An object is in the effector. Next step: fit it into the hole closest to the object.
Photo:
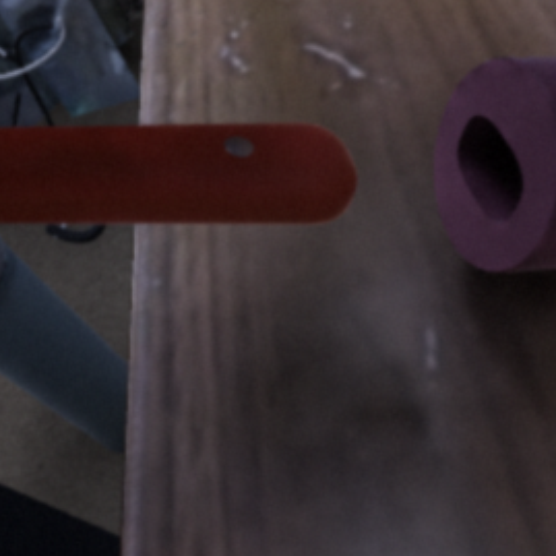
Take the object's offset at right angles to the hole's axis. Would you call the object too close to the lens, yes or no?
No
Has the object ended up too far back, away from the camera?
Yes
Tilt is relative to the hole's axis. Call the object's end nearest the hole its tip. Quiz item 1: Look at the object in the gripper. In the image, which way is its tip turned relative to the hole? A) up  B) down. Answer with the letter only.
B
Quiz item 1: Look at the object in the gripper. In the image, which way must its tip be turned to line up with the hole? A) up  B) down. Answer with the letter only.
A
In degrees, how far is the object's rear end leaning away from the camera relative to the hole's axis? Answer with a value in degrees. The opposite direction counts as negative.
-2
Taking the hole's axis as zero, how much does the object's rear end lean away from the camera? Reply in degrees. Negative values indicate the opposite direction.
-2
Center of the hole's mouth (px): [487, 168]
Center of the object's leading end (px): [349, 172]
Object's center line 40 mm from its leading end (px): [84, 171]
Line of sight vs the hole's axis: 56 degrees
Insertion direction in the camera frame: [0.97, -0.07, 0.23]
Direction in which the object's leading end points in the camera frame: [0.96, -0.04, 0.27]
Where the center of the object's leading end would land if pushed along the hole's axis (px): [481, 166]
